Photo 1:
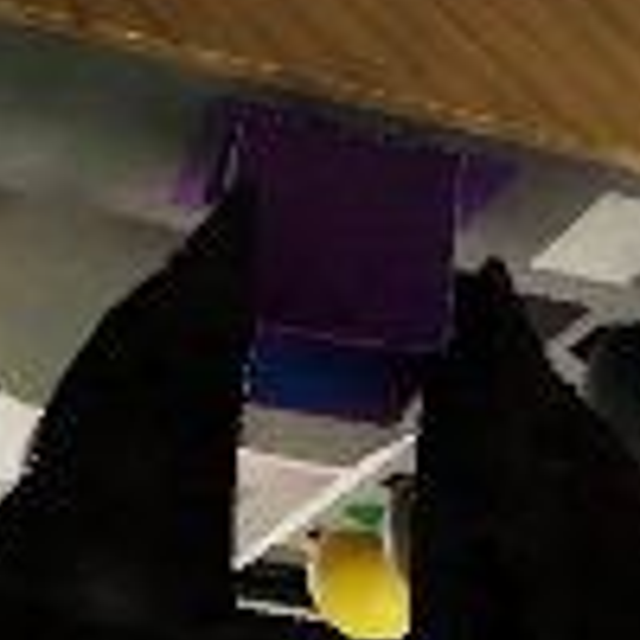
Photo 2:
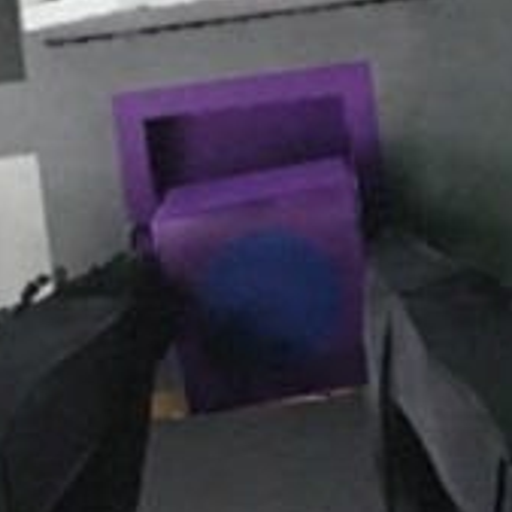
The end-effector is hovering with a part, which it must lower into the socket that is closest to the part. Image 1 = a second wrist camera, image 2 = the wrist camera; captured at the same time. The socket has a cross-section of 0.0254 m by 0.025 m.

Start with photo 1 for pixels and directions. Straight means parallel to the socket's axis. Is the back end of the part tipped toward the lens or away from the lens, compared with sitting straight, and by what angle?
Toward the lens, 5°

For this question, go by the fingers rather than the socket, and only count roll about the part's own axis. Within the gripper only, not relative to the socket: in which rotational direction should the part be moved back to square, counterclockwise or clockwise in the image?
Clockwise

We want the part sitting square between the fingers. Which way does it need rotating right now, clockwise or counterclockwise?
It needs rotating clockwise, by 11°.

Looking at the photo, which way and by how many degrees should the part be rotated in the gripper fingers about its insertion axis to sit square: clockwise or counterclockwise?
clockwise, 11°

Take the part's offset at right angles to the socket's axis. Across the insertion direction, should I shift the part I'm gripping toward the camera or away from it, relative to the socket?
I should shift it away from the camera.

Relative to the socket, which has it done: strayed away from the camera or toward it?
toward

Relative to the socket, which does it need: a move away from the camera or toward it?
away

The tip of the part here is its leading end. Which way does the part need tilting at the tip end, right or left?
Right

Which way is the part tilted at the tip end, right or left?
Left

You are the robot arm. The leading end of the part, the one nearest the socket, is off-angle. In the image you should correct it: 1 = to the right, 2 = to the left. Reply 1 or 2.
1

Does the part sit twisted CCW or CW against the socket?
It sits twisted 4° CCW.

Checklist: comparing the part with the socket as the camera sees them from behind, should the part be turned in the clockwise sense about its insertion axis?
Yes

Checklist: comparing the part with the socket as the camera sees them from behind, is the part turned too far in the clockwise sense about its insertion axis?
No
